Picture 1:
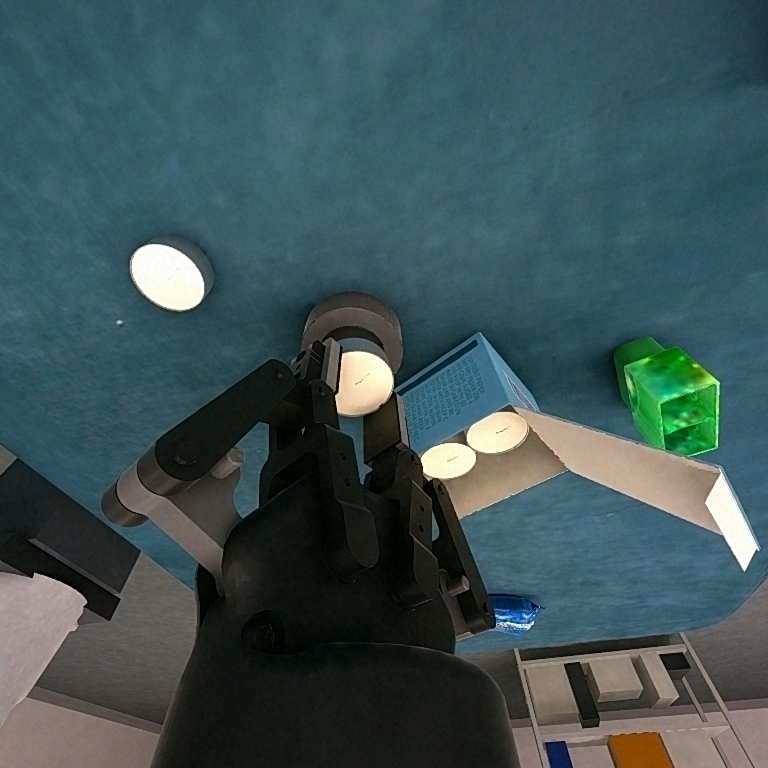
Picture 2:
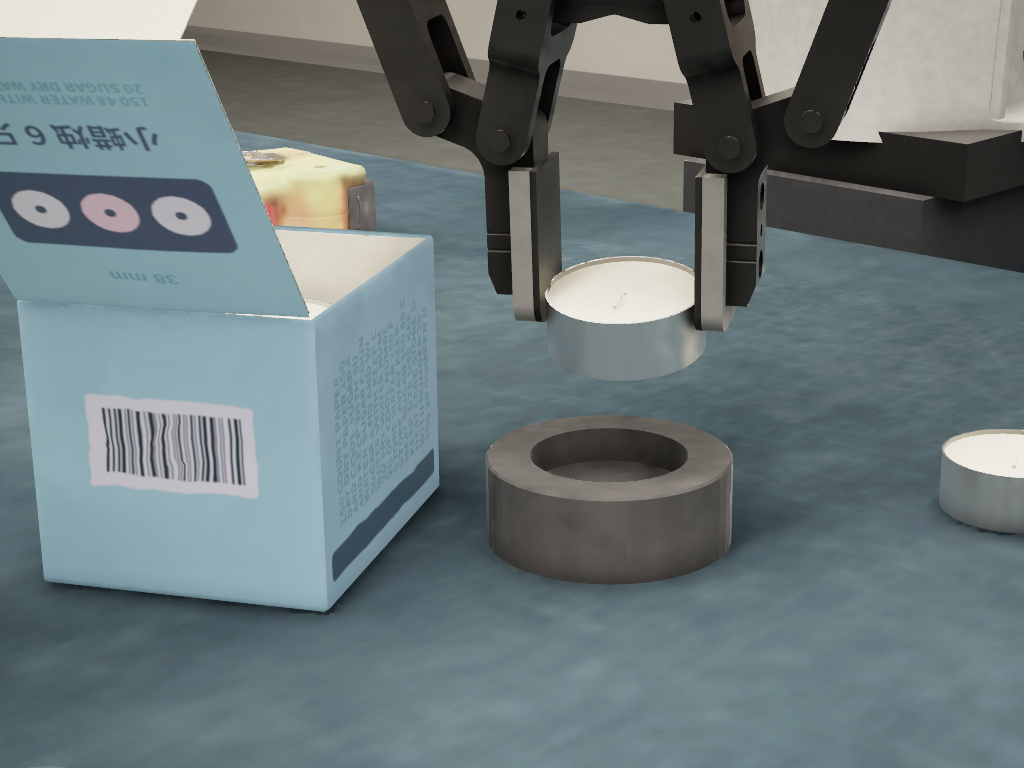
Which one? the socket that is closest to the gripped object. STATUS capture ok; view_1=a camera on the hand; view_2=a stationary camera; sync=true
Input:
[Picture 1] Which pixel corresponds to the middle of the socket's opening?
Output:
[352, 354]
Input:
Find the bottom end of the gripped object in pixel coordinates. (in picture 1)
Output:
[353, 370]
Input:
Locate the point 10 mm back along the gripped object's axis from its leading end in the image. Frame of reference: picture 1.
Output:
[355, 380]
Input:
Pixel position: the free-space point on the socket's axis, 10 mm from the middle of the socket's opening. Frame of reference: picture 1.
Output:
[351, 363]
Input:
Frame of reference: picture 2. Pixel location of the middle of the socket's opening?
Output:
[608, 454]
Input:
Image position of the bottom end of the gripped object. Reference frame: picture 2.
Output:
[627, 345]
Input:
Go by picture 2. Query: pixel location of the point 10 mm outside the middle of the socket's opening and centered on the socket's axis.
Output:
[609, 416]
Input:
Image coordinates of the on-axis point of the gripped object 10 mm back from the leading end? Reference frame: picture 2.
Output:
[625, 307]
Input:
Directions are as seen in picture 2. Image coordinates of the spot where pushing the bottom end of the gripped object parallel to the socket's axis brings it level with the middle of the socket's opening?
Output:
[626, 469]
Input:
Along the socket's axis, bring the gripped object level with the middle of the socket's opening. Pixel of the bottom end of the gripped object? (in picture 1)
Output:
[355, 338]
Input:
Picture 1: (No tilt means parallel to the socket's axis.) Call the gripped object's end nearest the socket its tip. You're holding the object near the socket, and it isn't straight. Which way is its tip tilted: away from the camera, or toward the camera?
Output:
away
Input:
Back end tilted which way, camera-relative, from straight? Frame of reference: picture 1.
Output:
Toward the camera.
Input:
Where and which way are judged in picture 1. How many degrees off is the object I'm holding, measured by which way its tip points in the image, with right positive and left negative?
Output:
-7°
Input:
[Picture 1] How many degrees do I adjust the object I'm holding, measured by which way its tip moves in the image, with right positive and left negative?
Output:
7°
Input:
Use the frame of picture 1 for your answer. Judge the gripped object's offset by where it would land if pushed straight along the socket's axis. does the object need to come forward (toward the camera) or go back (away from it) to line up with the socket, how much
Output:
back, 11.4 mm
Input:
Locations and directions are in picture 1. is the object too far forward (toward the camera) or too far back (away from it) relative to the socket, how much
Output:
too far forward, 11.4 mm
